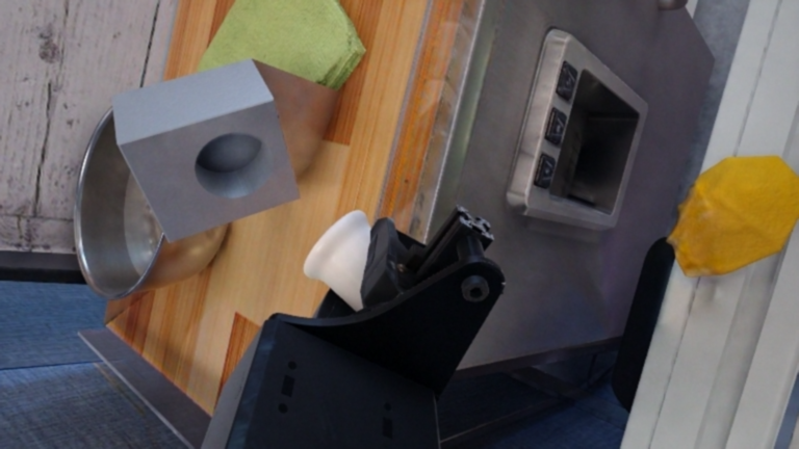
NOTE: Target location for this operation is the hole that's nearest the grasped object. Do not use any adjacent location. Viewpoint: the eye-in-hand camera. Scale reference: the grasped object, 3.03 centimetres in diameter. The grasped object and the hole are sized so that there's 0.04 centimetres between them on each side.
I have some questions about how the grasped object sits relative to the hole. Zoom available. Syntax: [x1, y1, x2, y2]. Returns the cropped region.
[140, 40, 430, 330]
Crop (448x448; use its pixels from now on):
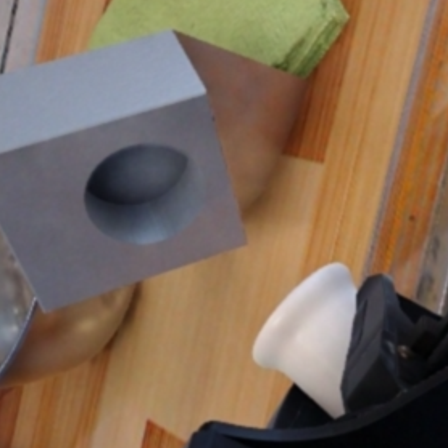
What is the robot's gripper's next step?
Swing the grasped object's rear end 22.0° left and 27.8° toward the camera, pivoting on its leading end. Shift the grasped object 22 mm left and 9 mm toward the camera. Then slide it straight in.
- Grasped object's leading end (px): (297, 310)
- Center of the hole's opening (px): (146, 195)
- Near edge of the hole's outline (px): (122, 148)
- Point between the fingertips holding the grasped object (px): (369, 363)
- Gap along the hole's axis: 53 mm
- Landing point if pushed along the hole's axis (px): (234, 191)
